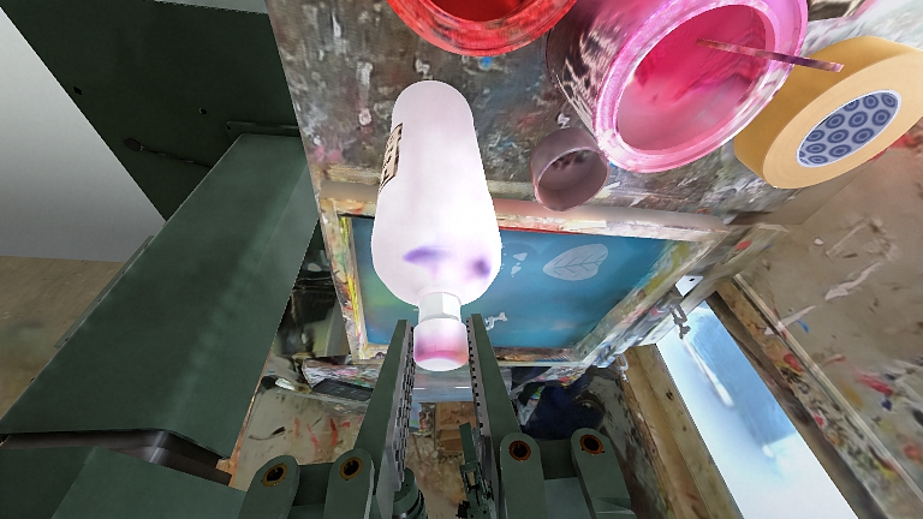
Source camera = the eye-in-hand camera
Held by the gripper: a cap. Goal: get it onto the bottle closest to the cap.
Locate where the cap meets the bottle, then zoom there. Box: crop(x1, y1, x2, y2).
crop(380, 260, 510, 390)
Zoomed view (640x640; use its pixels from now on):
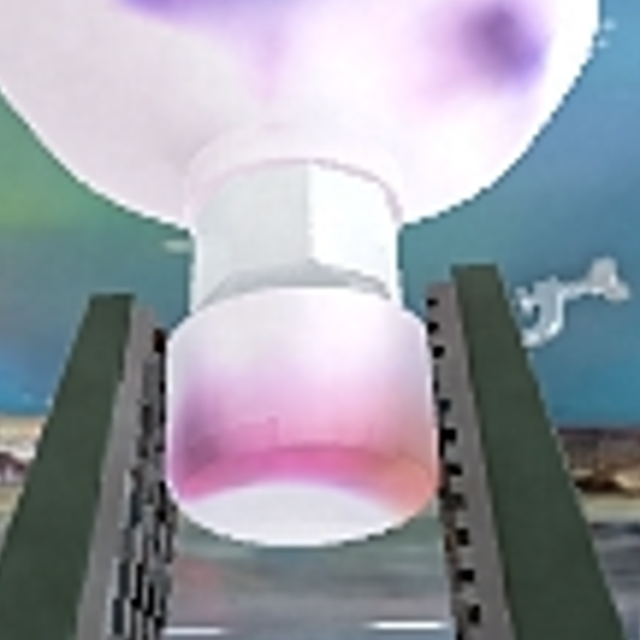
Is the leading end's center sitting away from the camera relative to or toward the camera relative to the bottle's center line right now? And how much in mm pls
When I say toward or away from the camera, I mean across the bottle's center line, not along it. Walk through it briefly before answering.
Leading end at (300, 353), bottle at (297, 315)
Gap along the axis ≈ 5.4 mm
Pushed straight on, it lands at (299, 307)
Its miss has a component of 7.8 px toward the camera
Scale that way ≈ 4.76 px/mm
Offset = 7.8 / 4.76 = 1.6 mm
Final answer: Toward, 1.6 mm
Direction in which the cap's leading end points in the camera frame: [-0.08, -0.74, 0.66]
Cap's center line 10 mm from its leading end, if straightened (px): (302, 441)
